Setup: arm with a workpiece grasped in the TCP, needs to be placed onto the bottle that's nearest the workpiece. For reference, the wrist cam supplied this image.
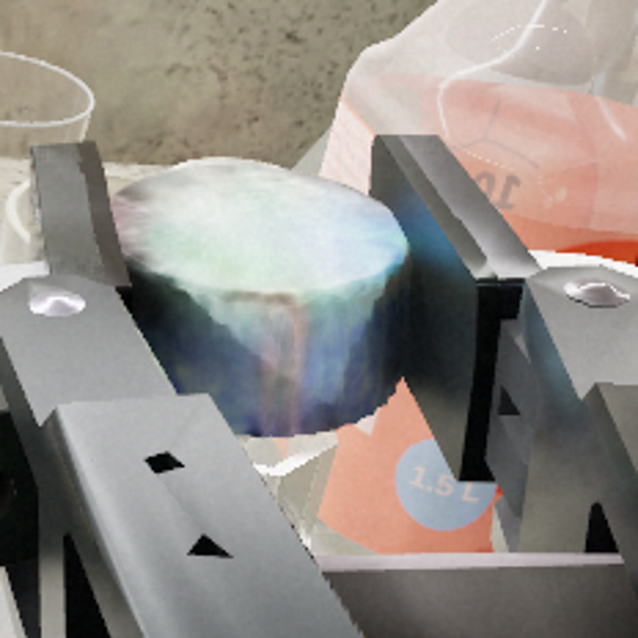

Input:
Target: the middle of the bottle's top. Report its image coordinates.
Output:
(212, 396)
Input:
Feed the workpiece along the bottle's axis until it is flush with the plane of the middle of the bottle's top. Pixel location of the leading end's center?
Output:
(232, 393)
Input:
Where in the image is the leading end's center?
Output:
(242, 353)
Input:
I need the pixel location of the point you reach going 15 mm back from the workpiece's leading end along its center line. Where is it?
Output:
(250, 230)
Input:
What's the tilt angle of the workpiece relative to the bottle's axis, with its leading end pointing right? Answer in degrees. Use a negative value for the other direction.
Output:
10
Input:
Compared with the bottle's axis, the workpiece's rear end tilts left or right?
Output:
left
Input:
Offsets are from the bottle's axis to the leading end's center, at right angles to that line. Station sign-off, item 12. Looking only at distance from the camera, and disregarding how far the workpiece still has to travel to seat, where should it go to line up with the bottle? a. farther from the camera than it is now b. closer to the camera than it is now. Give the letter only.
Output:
b
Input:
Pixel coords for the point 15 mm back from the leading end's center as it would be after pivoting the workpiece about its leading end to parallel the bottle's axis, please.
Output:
(274, 233)
